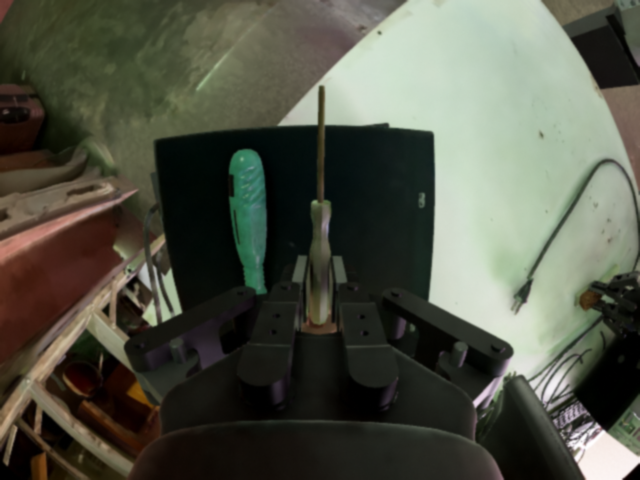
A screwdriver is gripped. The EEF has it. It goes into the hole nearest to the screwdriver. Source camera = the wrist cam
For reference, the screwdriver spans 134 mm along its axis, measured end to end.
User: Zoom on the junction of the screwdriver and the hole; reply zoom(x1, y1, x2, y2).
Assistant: zoom(260, 240, 370, 350)
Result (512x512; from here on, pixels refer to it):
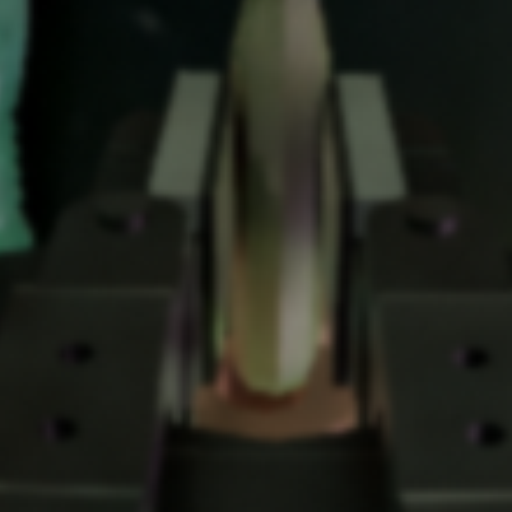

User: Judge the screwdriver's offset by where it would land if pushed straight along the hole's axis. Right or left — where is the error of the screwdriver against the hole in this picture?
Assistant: Right

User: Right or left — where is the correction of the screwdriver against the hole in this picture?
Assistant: Left

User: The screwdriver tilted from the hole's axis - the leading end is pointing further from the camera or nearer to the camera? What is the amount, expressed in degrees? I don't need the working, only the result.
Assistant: 8° further

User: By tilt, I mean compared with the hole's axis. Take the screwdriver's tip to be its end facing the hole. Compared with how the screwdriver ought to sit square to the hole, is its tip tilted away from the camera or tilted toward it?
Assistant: Away from the camera

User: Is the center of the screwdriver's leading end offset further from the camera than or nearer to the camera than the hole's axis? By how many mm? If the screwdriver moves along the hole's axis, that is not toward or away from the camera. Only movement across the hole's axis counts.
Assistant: 0.4 mm nearer

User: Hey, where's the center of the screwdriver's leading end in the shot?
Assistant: [274, 368]

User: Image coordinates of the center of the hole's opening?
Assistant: [262, 384]

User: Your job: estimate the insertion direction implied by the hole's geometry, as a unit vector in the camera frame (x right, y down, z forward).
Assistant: [0.00, 0.96, 0.28]

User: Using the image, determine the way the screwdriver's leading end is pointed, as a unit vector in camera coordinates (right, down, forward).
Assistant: [-0.01, 0.91, 0.41]

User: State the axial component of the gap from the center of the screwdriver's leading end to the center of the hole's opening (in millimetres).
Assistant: 2.9

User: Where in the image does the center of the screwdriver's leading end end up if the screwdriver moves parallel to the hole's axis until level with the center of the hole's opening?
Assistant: [274, 386]

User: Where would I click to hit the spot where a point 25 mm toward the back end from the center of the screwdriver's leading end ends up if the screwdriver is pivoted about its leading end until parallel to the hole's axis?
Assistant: [273, 203]
